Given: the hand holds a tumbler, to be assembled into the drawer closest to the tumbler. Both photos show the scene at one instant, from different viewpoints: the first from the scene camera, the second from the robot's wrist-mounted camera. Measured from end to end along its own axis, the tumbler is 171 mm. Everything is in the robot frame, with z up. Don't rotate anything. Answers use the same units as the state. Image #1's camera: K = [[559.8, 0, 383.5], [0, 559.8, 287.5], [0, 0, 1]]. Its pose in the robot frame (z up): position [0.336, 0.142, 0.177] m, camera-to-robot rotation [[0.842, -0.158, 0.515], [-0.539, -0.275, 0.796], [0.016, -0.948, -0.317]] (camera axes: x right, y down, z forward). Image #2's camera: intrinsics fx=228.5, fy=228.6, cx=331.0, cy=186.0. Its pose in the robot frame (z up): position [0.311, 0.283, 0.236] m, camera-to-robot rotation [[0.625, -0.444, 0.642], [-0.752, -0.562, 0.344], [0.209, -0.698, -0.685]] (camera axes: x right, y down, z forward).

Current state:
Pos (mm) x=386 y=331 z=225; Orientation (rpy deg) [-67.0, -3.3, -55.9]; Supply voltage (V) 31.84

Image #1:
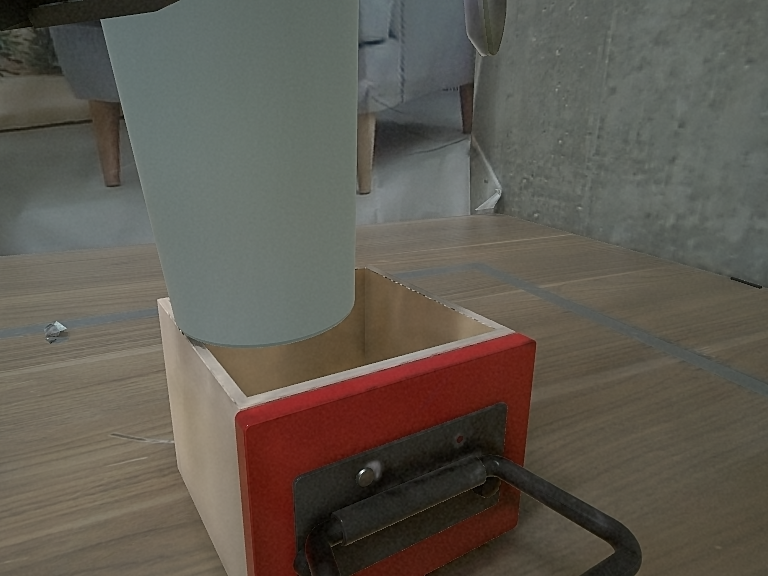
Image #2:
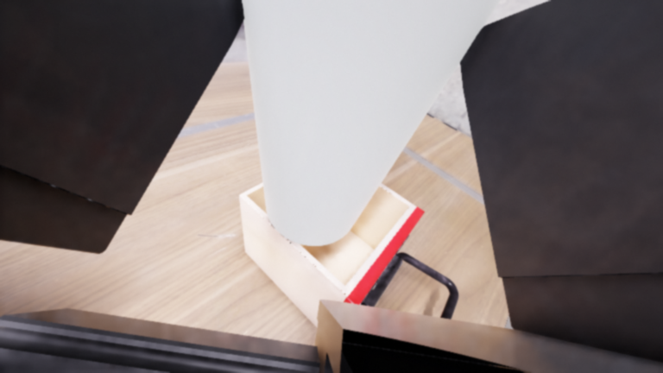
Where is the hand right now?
x=386 y=331 z=225
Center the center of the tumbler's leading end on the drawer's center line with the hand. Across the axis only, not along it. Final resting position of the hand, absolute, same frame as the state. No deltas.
x=408 y=324 z=225
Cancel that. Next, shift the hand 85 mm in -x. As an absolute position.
x=301 y=331 z=225
